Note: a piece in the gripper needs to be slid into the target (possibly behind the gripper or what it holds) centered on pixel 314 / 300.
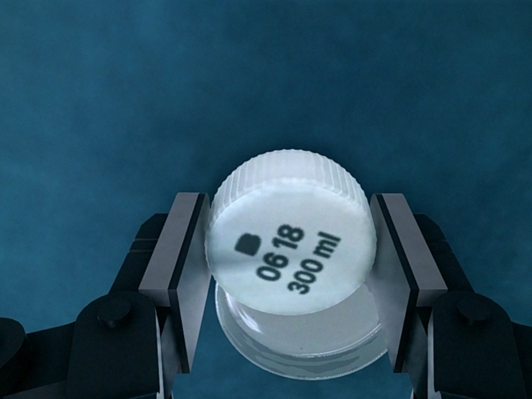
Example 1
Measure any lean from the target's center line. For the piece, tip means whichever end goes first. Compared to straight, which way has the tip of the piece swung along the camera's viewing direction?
Toward the camera
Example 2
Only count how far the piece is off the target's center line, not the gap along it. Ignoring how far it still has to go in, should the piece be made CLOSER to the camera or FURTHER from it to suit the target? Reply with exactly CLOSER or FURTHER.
FURTHER
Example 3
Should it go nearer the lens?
No
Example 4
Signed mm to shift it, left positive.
-5 mm
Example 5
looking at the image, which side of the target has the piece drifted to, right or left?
left
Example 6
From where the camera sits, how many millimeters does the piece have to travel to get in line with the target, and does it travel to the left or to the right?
5 mm, to the right
